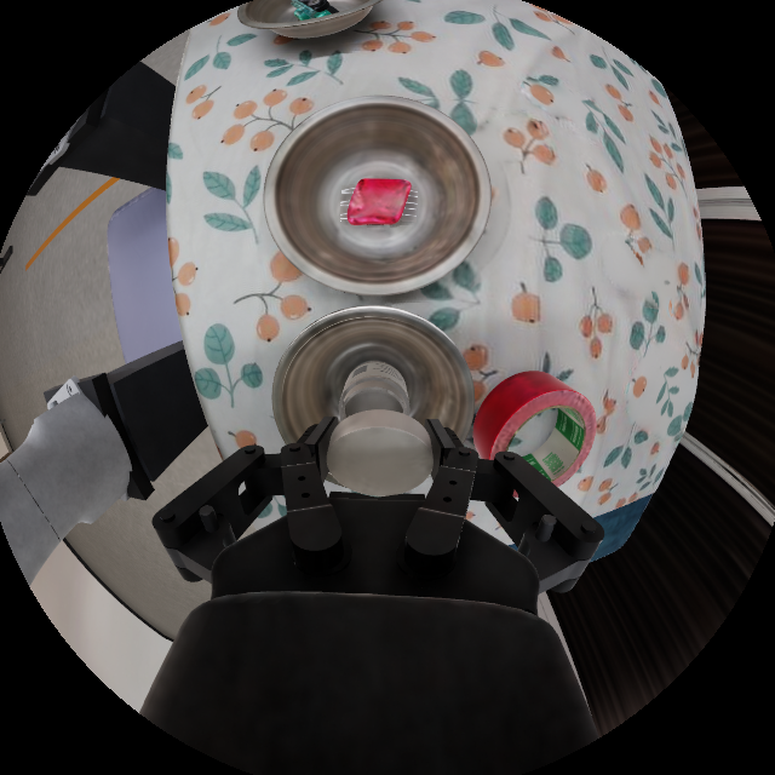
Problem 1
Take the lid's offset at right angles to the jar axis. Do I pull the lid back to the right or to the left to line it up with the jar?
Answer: left
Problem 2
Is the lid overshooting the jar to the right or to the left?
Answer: right
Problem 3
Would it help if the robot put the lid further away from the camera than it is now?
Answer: Yes
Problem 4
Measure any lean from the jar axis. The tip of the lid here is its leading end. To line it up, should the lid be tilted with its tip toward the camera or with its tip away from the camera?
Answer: Tilt it 13° with its tip away from the camera.
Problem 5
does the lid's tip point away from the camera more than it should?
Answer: no
